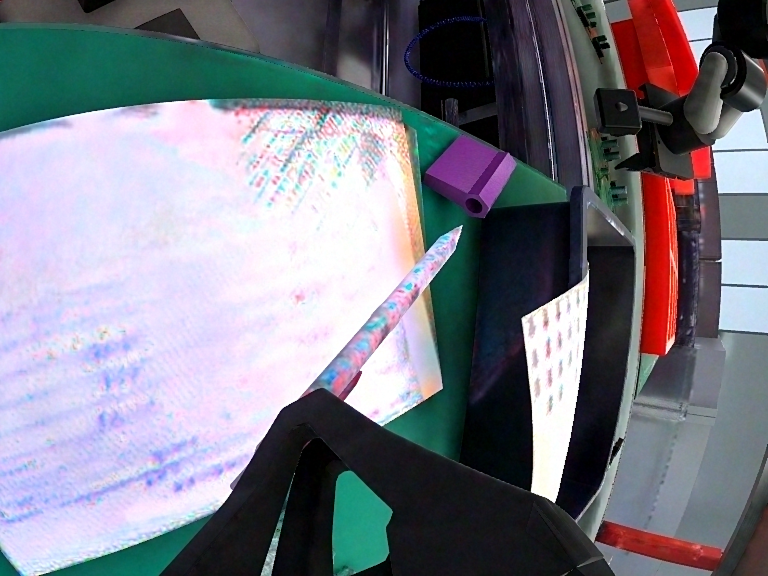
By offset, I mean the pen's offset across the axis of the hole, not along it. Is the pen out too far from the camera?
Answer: No
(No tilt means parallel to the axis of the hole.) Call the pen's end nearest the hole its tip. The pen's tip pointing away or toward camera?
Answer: away
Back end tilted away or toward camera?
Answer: toward
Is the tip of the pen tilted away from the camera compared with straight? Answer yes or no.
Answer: yes
